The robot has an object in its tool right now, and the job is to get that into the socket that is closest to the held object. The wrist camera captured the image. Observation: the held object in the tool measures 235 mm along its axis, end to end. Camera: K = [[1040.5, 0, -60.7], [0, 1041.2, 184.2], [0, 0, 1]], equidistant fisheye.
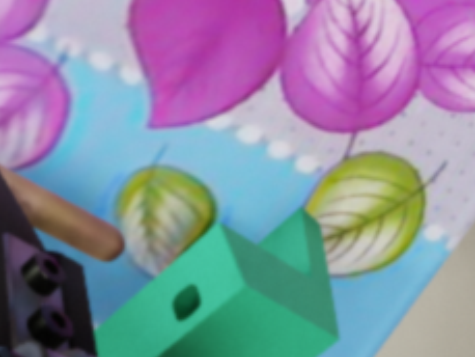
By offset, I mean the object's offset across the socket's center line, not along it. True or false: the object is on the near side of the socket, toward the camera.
True
